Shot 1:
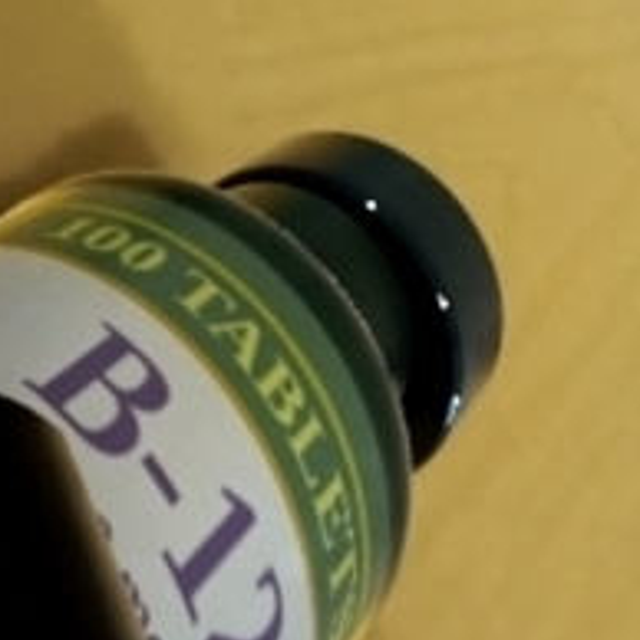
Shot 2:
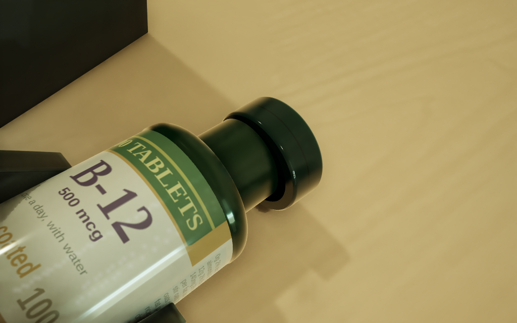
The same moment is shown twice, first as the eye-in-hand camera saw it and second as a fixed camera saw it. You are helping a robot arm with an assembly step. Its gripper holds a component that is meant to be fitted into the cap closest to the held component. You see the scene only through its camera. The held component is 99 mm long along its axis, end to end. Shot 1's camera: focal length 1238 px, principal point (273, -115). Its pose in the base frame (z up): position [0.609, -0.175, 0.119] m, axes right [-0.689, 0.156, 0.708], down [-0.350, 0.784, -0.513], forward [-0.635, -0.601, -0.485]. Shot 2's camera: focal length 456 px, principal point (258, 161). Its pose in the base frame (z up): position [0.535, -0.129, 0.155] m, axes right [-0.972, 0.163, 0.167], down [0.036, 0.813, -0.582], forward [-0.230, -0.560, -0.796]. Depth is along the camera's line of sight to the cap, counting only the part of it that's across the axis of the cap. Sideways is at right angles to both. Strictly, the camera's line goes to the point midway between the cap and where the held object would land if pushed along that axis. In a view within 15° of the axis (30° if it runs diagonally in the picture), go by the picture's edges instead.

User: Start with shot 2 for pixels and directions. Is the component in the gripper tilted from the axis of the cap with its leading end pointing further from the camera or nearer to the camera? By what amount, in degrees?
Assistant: further, 1°
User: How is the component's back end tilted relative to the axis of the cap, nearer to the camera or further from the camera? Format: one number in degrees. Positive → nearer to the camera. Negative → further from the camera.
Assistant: 1
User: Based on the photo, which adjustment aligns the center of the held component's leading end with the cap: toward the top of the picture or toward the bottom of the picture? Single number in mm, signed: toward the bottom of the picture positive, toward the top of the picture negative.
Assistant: 3.0
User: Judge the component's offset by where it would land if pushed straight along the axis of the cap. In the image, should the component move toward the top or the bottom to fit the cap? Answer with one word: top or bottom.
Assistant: bottom
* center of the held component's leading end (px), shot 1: (287, 312)
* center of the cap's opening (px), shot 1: (297, 333)
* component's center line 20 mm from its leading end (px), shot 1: (193, 399)
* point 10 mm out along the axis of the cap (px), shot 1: (253, 374)
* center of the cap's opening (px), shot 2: (254, 164)
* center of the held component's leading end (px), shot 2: (246, 158)
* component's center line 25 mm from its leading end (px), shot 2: (190, 194)
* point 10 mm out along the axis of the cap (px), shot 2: (232, 177)
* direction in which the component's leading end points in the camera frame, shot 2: [0.72, -0.47, 0.51]
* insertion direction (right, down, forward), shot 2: [0.73, -0.47, 0.50]
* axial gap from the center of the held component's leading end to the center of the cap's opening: 1.1 mm
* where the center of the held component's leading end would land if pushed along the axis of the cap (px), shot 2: (249, 156)
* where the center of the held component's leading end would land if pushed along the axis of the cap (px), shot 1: (292, 308)
